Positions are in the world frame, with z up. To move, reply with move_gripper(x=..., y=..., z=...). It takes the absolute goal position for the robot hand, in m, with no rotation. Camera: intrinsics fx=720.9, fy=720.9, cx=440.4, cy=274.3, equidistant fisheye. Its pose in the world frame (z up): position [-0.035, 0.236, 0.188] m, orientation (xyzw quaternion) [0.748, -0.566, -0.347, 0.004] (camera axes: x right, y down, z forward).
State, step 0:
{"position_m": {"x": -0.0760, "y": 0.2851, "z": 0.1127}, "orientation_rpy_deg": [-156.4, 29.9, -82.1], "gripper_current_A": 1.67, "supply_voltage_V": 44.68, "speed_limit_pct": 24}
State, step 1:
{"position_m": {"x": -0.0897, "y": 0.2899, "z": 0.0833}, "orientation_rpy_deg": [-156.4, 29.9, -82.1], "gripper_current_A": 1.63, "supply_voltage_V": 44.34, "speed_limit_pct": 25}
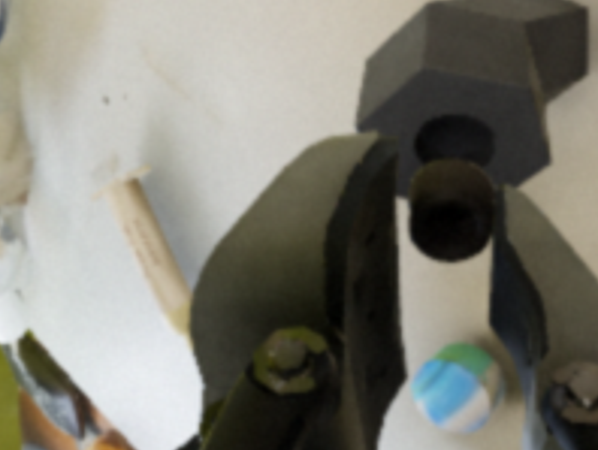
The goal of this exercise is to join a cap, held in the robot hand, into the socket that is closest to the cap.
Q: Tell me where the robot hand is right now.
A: {"x": -0.0897, "y": 0.2899, "z": 0.0833}
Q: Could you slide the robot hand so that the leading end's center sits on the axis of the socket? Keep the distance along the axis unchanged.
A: move_gripper(x=-0.0928, y=0.2897, z=0.0818)
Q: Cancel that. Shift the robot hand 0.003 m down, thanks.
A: move_gripper(x=-0.0897, y=0.2899, z=0.0803)
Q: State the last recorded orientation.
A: [-156.4, 29.9, -82.1]
